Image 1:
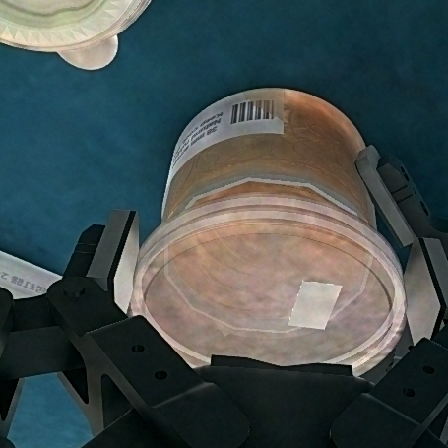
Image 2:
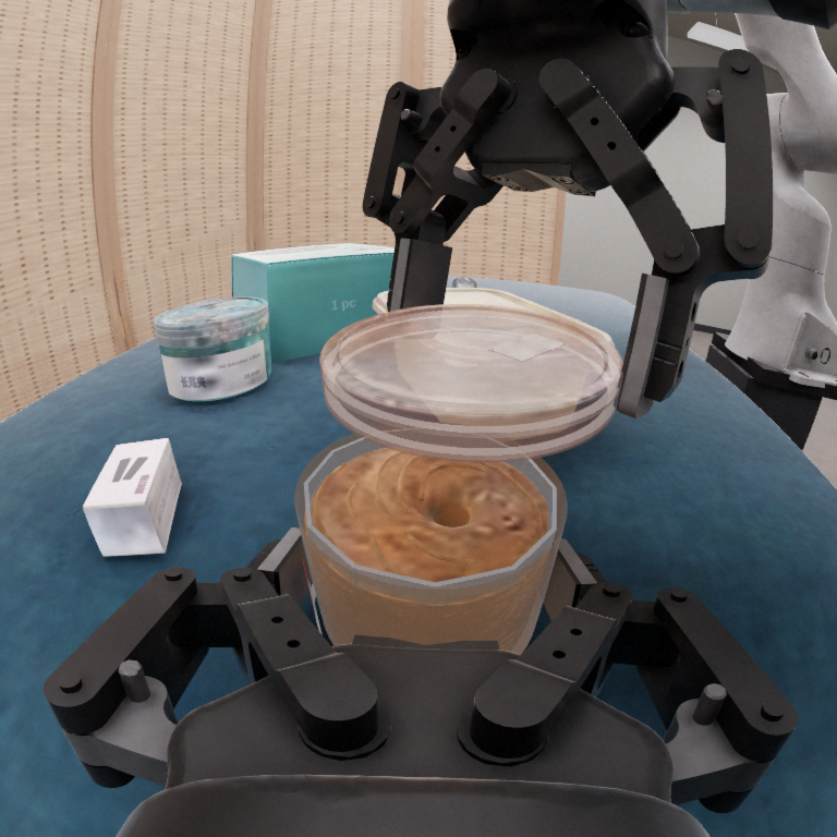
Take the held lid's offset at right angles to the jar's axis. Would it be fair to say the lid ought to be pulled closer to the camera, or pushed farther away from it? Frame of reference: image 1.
pushed

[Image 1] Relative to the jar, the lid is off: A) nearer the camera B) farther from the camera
A

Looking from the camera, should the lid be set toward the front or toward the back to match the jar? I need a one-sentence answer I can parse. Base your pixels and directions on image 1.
It should be set toward the back.

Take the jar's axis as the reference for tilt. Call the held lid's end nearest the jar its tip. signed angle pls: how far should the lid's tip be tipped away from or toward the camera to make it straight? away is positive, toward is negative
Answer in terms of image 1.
+4°

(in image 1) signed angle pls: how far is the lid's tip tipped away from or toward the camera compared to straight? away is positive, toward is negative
-4°
